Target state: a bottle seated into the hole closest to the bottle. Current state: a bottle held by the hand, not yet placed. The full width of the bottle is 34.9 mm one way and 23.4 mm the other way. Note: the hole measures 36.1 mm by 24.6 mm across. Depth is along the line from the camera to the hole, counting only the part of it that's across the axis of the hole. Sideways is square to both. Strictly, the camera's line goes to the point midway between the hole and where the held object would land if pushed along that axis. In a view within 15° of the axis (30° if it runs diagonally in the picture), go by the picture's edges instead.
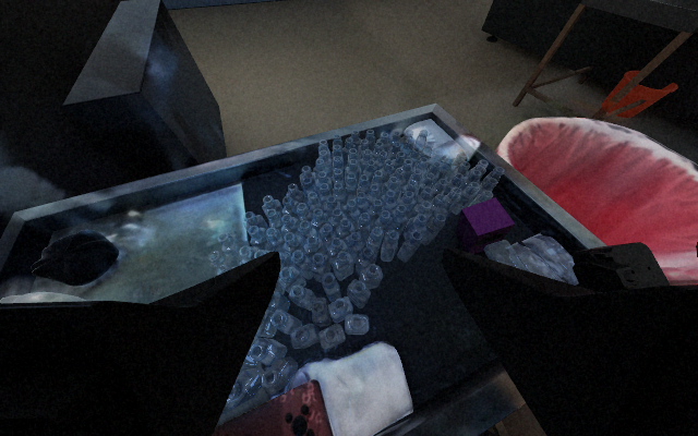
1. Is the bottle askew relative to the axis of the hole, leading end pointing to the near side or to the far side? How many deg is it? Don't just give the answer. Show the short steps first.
If it were straight, the bottle would be seen about 78° from end-on
It's seen about 77° from end-on
Its rear end leans 78 - 77 = 1° to the near side, so its leading end points to the far side
So: 1 deg to the far side
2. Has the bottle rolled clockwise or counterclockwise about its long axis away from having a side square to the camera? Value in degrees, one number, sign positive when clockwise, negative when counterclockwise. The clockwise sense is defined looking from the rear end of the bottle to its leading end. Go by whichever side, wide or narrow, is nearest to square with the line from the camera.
20
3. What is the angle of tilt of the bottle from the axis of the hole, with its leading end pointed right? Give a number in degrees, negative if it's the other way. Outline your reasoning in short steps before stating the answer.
Leading end at [494, 244]
30 mm back along its center line: [505, 261]
If it were straight, that would be at [505, 261]
The difference has a component of 0.1 px left
At about 0.74 px/mm, that's 0.1 / 0.74 = 0.1 mm
Its rear end leans asin(0.1 / 30) = 0° that way
So: 0
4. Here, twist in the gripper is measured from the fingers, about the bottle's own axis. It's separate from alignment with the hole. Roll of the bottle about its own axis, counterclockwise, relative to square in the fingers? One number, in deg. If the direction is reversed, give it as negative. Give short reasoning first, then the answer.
Across its leading end, its midline runs from [483, 247] to [505, 240]
Square in the fingers, that would run from [485, 245] to [503, 242]
So it's rolled about 25° counterclockwise
So: 25
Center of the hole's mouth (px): [489, 239]
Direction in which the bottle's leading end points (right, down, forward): [-0.20, -0.83, 0.53]
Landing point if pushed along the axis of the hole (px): [490, 238]
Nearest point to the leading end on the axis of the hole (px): [493, 245]
